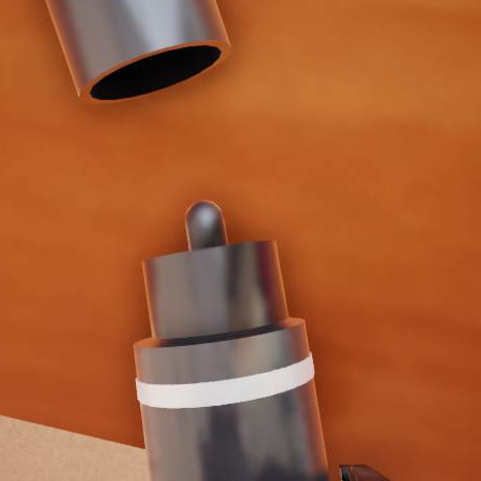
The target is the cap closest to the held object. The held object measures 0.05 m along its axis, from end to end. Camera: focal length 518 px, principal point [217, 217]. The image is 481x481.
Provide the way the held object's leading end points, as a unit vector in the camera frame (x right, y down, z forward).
[-0.14, -0.98, 0.12]

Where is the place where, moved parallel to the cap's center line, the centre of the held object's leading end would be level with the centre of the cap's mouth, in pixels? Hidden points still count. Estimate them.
[155, 66]

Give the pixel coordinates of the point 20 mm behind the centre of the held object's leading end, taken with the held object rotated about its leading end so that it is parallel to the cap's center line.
[251, 348]

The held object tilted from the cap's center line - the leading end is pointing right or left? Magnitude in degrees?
11° right

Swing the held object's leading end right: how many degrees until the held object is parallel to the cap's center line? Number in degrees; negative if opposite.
-11

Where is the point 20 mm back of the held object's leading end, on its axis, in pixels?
[223, 361]

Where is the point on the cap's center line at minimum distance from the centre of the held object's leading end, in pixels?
[199, 201]

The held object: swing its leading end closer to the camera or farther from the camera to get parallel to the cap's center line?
closer

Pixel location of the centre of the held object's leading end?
[201, 200]

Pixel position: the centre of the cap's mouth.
[156, 74]

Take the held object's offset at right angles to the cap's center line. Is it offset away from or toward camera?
Toward

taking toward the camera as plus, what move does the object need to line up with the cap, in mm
-4 mm
